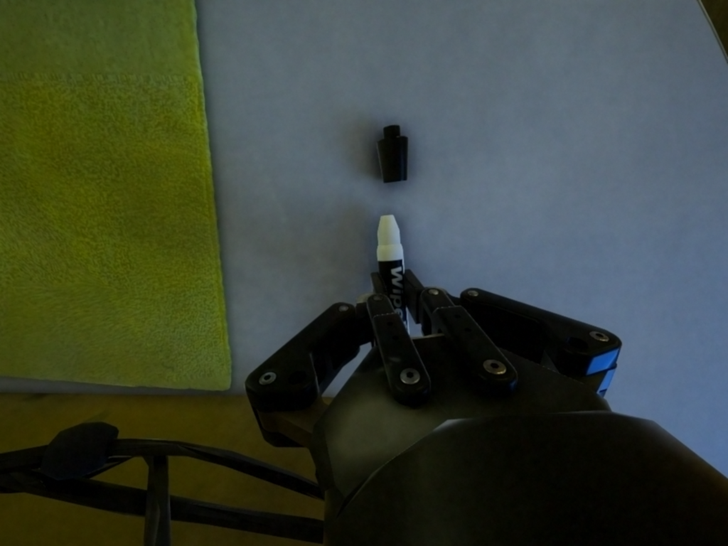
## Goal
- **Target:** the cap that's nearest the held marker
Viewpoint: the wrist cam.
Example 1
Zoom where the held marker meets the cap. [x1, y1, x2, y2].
[290, 170, 440, 320]
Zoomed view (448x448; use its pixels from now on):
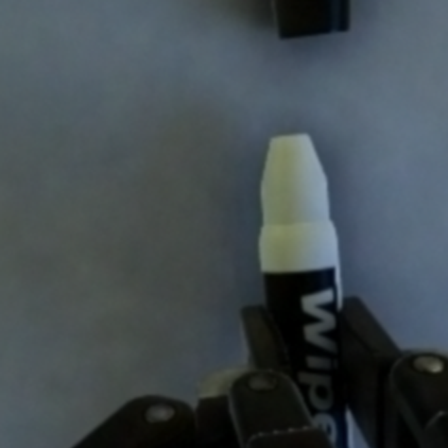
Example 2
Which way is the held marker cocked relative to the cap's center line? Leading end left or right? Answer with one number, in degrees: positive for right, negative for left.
0
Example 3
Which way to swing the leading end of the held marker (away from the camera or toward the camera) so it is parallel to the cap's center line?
Toward
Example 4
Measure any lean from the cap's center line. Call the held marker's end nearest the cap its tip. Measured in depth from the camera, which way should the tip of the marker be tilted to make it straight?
Toward the camera
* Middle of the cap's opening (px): (313, 33)
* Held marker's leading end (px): (289, 136)
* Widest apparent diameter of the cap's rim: 70 px
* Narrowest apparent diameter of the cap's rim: 0 px
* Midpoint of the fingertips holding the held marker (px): (300, 338)
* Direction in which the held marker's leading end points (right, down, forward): [-0.09, -0.99, -0.14]
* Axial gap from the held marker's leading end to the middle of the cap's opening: 20.3 mm
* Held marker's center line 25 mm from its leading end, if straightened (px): (299, 247)
